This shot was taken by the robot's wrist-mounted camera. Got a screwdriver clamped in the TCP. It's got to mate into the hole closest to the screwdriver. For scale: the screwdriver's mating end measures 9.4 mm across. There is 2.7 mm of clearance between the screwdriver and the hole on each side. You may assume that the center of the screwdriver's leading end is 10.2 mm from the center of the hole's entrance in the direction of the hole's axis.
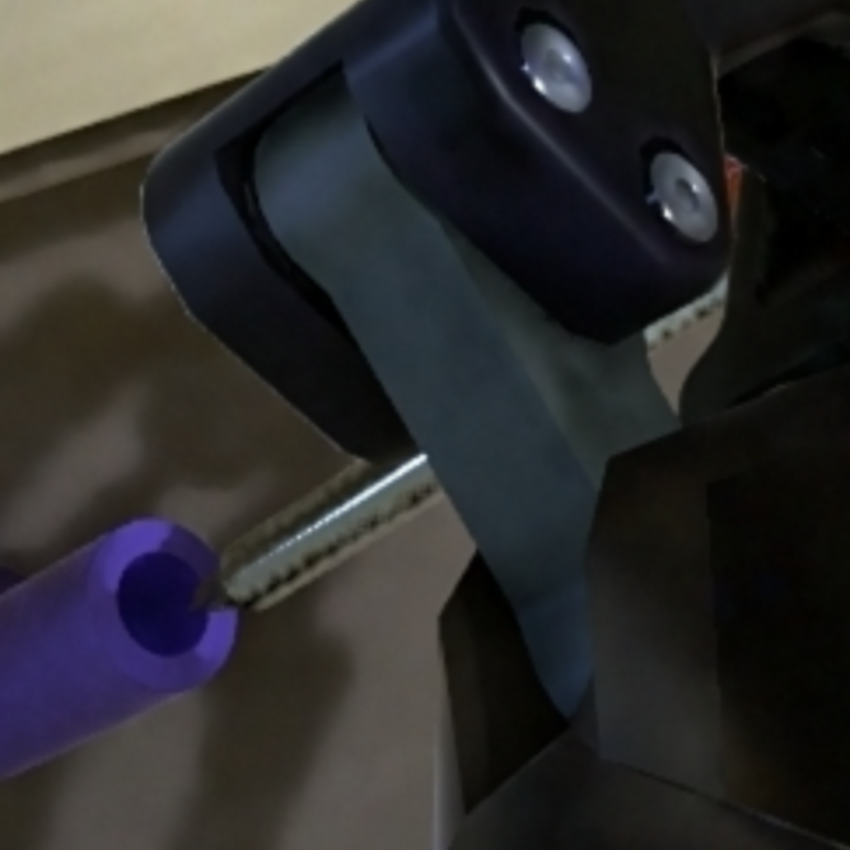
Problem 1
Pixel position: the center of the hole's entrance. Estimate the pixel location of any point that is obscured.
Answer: (163, 603)
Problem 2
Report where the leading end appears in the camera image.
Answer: (192, 611)
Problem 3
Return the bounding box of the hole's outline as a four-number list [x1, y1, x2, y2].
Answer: [116, 551, 209, 656]
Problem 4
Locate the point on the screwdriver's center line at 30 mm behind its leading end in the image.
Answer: (343, 515)
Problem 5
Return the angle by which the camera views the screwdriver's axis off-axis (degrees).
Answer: 45 degrees
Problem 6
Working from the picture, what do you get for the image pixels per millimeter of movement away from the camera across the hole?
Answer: 6.1
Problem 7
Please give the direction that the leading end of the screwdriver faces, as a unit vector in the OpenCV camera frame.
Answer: [-0.74, 0.51, 0.44]
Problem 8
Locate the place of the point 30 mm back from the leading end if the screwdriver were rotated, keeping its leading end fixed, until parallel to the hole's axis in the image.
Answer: (336, 537)
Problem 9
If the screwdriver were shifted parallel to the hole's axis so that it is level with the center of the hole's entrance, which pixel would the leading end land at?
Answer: (148, 634)
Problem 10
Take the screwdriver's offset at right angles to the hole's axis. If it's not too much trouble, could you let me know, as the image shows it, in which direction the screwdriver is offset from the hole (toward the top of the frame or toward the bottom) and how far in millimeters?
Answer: Toward the bottom of the frame, 2.8 mm
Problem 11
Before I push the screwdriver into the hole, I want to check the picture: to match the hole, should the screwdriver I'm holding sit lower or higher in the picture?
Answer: higher
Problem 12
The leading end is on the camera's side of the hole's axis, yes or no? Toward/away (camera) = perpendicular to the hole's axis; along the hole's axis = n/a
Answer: yes
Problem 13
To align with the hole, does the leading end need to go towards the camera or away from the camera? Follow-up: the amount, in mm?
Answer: away, 4.5 mm
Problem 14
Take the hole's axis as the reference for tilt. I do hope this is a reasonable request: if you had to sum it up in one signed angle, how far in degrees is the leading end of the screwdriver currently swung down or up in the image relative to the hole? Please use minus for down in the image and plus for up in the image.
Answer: -4°
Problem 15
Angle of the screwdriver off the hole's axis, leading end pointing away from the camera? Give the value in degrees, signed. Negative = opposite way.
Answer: -6
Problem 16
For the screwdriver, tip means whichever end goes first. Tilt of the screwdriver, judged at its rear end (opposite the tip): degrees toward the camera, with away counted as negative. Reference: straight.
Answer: -6°
